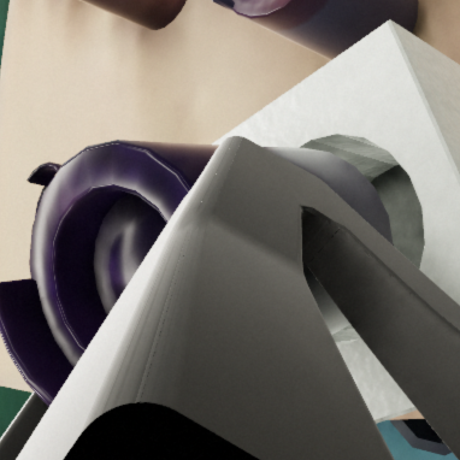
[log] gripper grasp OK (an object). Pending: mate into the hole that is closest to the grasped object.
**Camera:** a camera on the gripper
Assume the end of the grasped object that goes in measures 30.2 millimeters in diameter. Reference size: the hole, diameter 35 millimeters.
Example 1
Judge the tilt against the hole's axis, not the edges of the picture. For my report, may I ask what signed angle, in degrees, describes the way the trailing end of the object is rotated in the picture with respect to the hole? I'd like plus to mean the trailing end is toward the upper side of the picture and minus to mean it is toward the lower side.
-9°
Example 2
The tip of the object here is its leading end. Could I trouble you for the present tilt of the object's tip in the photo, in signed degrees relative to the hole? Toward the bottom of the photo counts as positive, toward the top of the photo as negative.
-9°
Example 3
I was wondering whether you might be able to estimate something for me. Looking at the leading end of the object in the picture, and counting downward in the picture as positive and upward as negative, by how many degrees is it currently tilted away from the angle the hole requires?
-9°
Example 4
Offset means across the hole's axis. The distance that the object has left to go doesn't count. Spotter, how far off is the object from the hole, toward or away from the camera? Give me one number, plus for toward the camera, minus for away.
-2 mm
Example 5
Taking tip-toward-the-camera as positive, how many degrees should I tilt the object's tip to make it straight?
10 degrees
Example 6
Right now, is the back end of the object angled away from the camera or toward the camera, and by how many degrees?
Toward the camera, 10 degrees
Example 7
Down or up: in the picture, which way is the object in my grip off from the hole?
down
